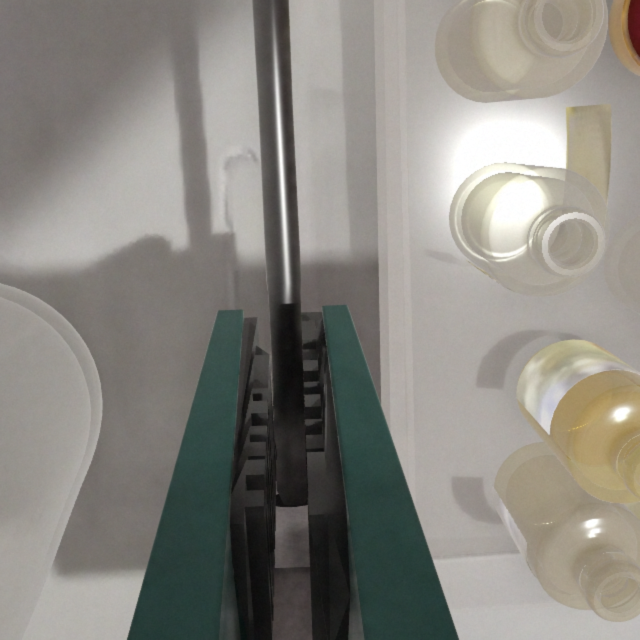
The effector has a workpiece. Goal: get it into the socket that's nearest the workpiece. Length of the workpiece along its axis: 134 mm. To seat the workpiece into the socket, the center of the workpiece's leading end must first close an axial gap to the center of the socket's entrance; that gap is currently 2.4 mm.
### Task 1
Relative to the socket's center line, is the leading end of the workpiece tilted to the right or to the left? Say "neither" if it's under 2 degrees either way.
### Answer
neither

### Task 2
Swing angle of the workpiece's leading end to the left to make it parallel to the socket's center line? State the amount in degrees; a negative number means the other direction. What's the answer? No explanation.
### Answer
0

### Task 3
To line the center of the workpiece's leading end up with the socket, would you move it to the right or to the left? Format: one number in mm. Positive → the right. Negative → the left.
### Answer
+0.2

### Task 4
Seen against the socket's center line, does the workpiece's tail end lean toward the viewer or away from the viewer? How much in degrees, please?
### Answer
toward, 1 degree

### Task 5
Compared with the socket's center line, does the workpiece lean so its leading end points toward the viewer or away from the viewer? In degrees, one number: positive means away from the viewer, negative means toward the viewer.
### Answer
+1

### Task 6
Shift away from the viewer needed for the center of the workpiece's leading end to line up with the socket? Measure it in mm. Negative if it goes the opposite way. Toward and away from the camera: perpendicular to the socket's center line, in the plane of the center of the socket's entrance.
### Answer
+6.3

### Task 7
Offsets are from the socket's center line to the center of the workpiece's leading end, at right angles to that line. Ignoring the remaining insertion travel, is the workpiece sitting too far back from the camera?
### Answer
No.
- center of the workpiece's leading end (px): (294, 503)
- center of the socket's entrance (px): (295, 498)
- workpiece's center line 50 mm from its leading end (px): (281, 219)
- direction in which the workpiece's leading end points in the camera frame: [0.03, 0.96, 0.27]
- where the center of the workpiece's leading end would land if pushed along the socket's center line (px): (295, 515)
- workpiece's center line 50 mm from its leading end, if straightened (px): (280, 218)
